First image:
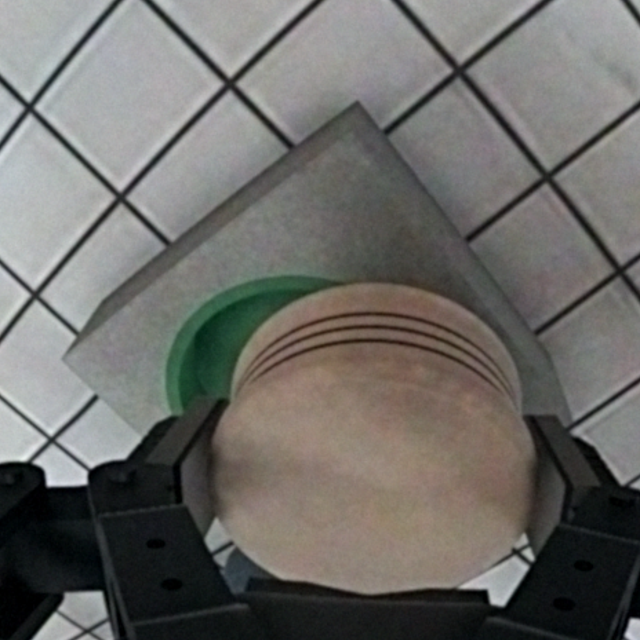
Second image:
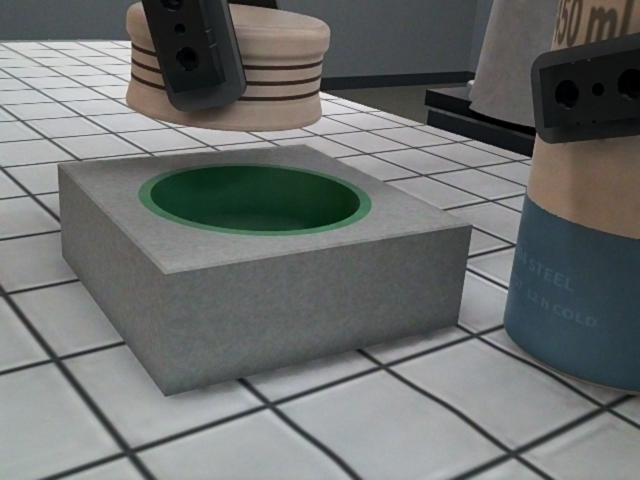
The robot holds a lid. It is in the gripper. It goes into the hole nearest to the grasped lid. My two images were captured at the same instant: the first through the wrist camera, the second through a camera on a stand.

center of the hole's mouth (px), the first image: (301, 401)
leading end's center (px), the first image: (376, 409)
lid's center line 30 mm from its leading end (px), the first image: (371, 506)
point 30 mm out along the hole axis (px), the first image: (288, 477)
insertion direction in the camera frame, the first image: [0.00, -0.46, 0.89]
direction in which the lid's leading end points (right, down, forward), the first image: [0.01, -0.49, 0.87]
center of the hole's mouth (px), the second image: (256, 194)
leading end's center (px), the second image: (225, 107)
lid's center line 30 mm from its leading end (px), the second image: (230, 14)
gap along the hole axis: 23.0 mm
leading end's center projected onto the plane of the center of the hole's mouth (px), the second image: (223, 173)
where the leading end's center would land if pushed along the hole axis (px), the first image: (377, 354)
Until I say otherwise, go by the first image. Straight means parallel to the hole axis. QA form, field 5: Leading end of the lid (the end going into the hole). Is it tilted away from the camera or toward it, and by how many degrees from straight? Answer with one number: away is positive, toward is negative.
-2.0°
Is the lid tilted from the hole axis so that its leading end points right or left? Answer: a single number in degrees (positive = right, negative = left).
0.5
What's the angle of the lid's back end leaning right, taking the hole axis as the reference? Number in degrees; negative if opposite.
-0.5
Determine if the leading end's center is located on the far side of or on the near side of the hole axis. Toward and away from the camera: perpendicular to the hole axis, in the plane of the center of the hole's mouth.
near side
